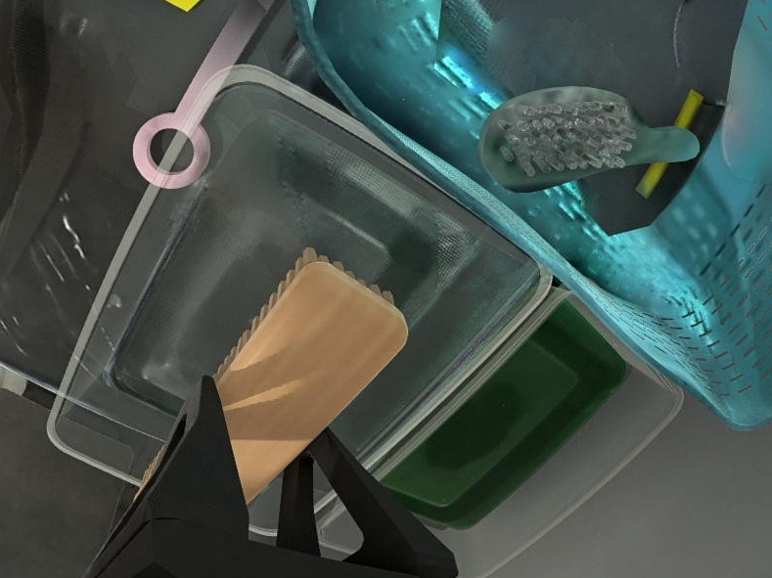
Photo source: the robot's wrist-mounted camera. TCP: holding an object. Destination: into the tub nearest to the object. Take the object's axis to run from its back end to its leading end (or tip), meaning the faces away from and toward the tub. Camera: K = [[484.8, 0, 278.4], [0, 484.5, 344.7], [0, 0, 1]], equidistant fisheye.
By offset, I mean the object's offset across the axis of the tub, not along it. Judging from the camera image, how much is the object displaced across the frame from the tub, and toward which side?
4.6 mm toward the left

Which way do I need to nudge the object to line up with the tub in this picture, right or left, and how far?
Right, 4.6 mm

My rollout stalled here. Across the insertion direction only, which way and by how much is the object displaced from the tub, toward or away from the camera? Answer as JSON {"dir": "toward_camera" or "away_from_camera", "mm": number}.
{"dir": "away_from_camera", "mm": 11.0}

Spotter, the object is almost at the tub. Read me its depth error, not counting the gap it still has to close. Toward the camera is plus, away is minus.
-11.0 mm
